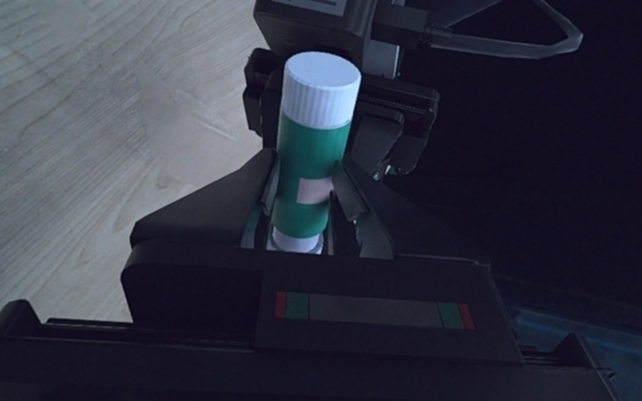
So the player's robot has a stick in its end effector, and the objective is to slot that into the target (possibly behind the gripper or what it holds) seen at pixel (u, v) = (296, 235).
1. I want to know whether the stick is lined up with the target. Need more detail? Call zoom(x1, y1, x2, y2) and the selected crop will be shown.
zoom(170, 100, 390, 320)
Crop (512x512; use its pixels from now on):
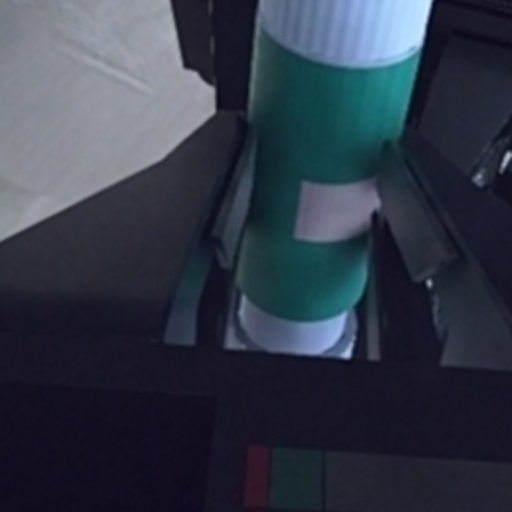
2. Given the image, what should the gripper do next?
Shift the stick 1.8 mm away from the viewer. Then push it straight in.
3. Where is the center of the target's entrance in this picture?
(294, 315)
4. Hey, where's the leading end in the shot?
(293, 316)
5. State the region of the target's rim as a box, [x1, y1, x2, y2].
[239, 274, 348, 358]
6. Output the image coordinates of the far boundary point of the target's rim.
(300, 275)
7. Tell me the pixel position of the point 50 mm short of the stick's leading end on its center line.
(327, 107)
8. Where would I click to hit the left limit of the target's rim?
(239, 306)
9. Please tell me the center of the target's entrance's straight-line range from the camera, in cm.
18.0 cm
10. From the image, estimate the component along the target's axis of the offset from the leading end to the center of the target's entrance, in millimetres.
1.8 mm
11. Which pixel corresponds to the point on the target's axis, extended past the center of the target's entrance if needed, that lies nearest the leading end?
(295, 309)
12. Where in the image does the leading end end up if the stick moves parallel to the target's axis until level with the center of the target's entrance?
(291, 322)
